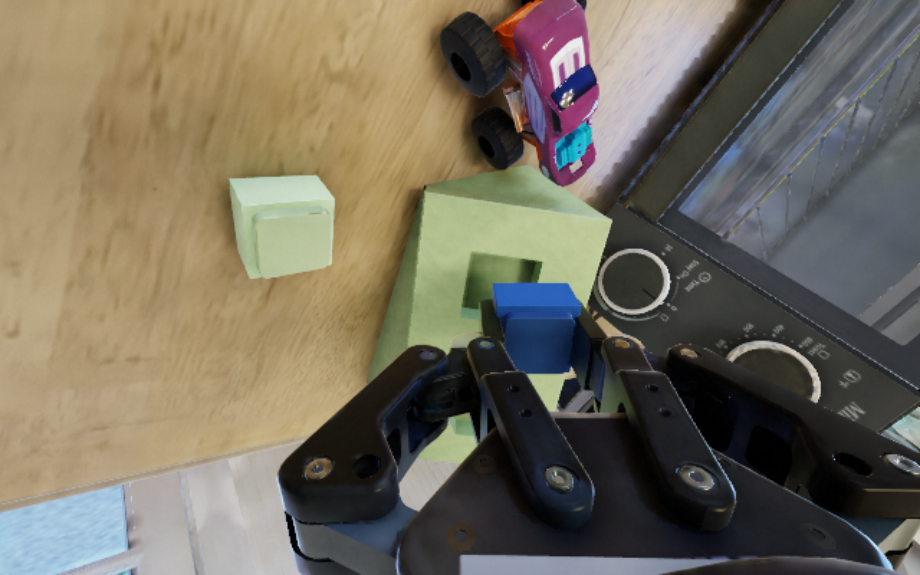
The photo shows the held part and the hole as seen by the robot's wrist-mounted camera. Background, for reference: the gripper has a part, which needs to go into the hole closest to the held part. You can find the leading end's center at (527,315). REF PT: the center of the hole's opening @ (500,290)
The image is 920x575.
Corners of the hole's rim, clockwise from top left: (470,251), (543,261), (527,326), (459,317)
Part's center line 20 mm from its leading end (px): (535,341)
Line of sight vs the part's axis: 33°
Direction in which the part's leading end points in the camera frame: [-0.01, -0.46, 0.89]
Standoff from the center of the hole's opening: 25.7 mm
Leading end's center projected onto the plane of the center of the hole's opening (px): (518,292)

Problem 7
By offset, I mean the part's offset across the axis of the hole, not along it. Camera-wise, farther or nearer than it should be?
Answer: Farther

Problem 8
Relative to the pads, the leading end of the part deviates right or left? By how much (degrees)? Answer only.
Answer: 0°

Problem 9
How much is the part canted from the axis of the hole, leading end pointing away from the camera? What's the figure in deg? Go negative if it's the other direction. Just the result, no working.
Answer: -5

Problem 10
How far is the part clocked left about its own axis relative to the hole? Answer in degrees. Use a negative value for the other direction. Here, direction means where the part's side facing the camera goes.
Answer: 8

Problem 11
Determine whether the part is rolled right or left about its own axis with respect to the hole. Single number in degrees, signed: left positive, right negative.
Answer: 8

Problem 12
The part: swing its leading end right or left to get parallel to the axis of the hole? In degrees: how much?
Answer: Left, 2°

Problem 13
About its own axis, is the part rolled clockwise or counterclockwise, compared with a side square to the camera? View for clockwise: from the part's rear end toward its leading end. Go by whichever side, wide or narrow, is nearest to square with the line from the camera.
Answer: Clockwise
